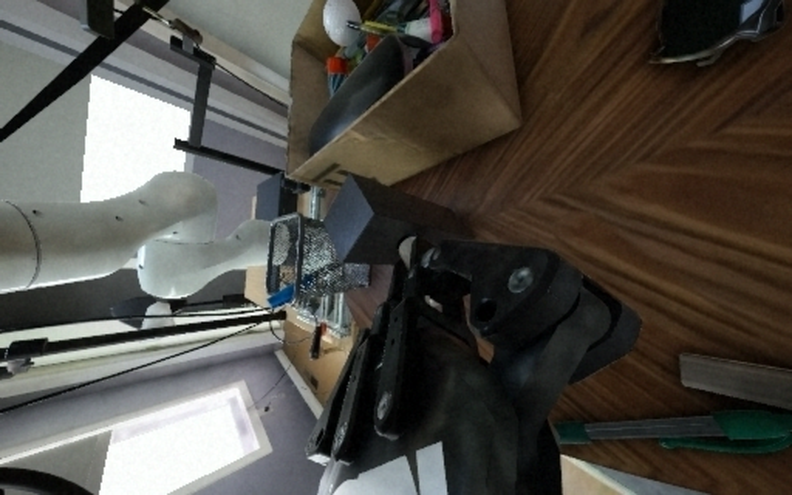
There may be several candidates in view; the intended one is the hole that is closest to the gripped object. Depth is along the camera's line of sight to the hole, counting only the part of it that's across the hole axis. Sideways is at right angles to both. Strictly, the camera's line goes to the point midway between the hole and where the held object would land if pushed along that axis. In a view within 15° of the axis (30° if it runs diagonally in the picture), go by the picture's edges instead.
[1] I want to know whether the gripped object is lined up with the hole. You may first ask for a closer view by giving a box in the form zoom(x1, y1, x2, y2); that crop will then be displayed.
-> zoom(330, 170, 490, 330)
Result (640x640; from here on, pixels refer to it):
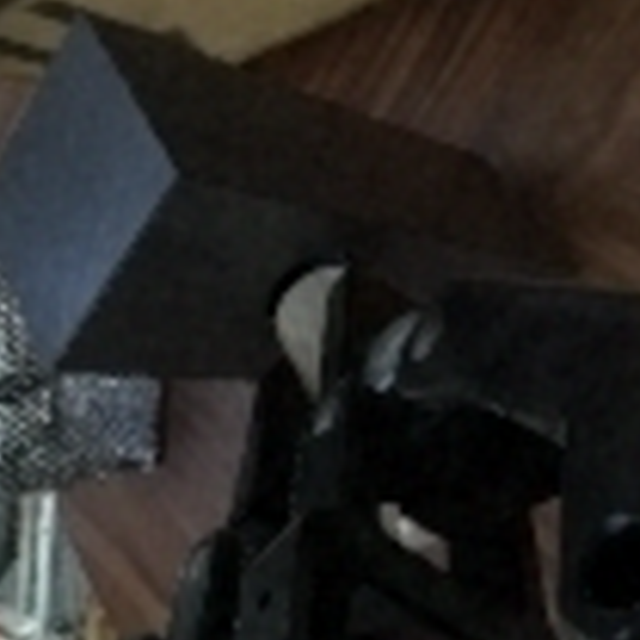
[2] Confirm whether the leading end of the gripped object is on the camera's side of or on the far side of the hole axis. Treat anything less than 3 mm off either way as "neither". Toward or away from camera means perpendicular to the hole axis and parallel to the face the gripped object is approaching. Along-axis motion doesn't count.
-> neither
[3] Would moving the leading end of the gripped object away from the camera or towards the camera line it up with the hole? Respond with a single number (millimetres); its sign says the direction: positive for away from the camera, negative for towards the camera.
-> 1
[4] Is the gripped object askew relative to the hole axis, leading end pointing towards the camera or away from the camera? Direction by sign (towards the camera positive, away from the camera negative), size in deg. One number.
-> -5
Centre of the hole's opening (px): [311, 288]
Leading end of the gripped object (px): [316, 300]
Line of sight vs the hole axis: 59 degrees
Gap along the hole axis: 3 mm
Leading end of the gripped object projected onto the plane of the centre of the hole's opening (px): [308, 287]
